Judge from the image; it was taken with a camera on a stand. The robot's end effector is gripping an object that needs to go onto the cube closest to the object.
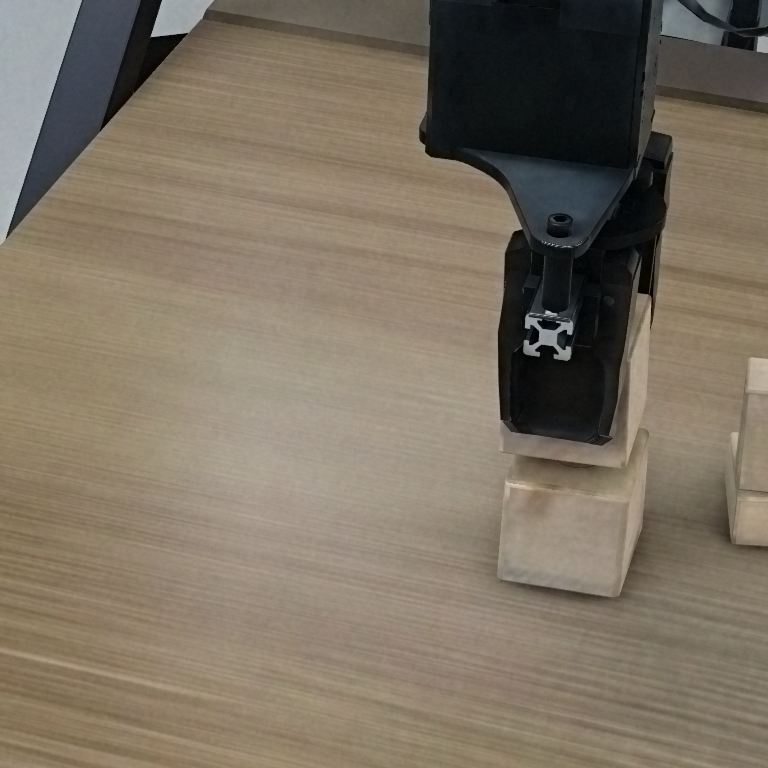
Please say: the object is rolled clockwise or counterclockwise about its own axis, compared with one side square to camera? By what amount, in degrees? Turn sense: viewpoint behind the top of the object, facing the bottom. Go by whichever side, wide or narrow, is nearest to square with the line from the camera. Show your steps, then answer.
Across its bottom, its midline runs from (510, 418) to (637, 436)
Square to the camera, that would run from (509, 422) to (637, 431)
So it's rolled about 7° clockwise
Answer: 7° clockwise

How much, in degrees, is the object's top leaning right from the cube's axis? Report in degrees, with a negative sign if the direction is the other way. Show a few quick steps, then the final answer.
Bottom at (573, 427)
10 mm back along its center line: (576, 391)
If it were straight, that would be at (576, 391)
The difference has a component of 0.4 px left
At about 4.32 px/mm, that's 0.4 / 4.32 = 0.1 mm
Its top leans asin(0.1 / 10) = 1° that way, so its bottom points right
Answer: -1

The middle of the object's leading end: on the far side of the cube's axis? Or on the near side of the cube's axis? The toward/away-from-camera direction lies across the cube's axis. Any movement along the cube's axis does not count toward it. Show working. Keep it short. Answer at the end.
Bottom at (573, 427), cube at (578, 453)
Gap along the axis ≈ 5.7 mm
Pushed straight on, it lands at (571, 447)
Its miss has a component of 5.5 px to the far side
Scale that way ≈ 2.4 px/mm
Offset = 5.5 / 2.4 = 2.3 mm
Answer: Far side

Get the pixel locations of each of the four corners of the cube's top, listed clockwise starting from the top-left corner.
(529, 407), (650, 426), (630, 500), (503, 480)

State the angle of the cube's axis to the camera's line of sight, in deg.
56

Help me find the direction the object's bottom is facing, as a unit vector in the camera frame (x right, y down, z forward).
[-0.02, 0.85, 0.53]
